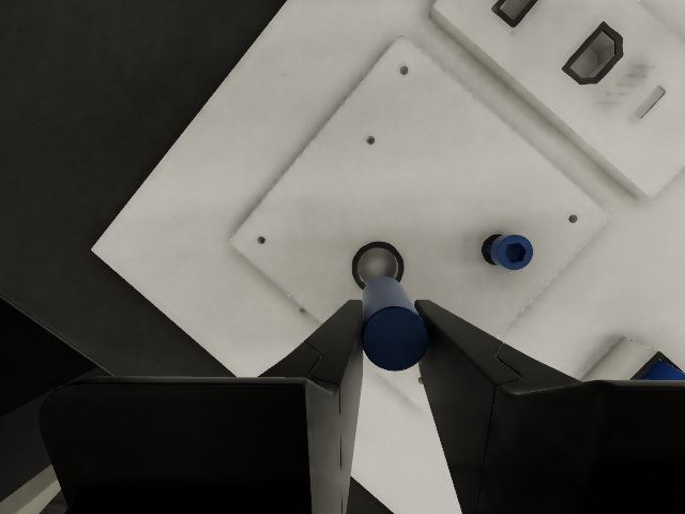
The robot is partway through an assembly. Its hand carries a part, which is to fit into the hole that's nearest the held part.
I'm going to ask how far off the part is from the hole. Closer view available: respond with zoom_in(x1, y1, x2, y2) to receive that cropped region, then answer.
zoom_in(330, 220, 470, 360)
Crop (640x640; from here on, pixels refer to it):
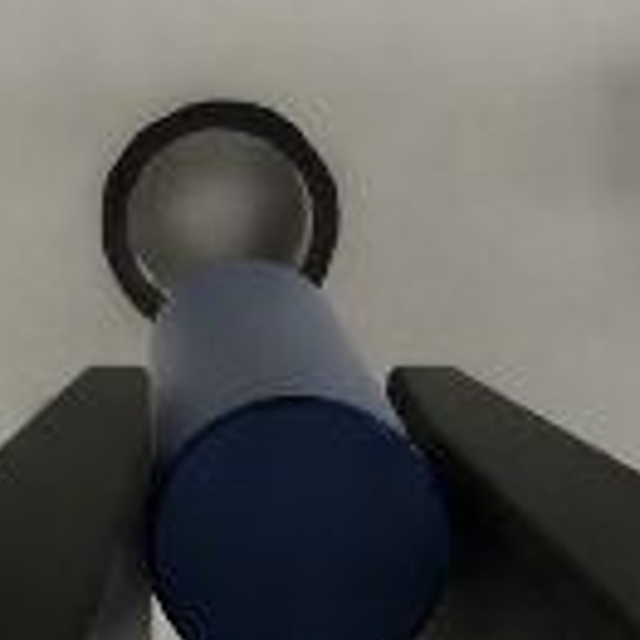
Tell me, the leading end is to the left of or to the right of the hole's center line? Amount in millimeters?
right, 1.6 mm
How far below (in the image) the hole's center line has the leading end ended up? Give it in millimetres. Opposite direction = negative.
9.1
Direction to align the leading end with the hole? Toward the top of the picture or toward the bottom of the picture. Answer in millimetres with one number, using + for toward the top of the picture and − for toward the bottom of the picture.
9.1
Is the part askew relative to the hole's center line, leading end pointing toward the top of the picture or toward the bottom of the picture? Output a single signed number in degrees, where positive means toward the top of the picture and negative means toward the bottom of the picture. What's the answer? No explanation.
1
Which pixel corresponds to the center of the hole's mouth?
(219, 222)
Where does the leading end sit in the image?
(246, 356)
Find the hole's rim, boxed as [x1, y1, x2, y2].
[126, 128, 313, 315]
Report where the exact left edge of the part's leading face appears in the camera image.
(147, 355)
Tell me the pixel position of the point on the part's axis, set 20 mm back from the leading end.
(261, 412)
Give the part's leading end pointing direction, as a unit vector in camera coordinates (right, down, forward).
[0.06, -0.09, 0.99]
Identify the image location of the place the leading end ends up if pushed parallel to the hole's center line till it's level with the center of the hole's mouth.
(236, 320)
